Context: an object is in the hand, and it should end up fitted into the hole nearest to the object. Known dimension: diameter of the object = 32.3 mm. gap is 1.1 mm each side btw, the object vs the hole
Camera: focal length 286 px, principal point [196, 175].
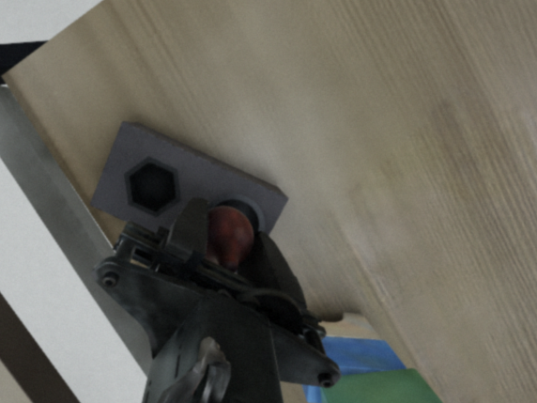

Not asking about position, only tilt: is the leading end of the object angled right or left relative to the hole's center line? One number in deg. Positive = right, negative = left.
-3.0

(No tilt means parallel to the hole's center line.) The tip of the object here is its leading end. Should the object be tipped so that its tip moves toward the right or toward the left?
Its tip should move toward the right.

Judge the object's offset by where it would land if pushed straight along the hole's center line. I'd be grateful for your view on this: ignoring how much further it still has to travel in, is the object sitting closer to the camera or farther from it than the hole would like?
closer

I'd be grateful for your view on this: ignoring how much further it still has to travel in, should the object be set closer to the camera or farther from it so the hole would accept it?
farther

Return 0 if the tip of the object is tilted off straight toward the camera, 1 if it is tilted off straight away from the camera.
0

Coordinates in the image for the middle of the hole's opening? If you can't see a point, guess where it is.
[232, 224]

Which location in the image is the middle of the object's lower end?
[222, 227]

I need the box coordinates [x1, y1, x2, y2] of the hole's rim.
[206, 199, 259, 249]

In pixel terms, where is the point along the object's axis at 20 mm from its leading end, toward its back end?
[225, 246]

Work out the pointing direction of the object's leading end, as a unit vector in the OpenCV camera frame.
[0.02, -0.30, 0.95]

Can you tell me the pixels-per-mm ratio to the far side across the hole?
1.4

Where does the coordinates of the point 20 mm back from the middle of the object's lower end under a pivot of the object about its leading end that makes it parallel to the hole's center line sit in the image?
[223, 241]

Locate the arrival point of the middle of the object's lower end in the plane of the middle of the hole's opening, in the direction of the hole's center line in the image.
[222, 215]
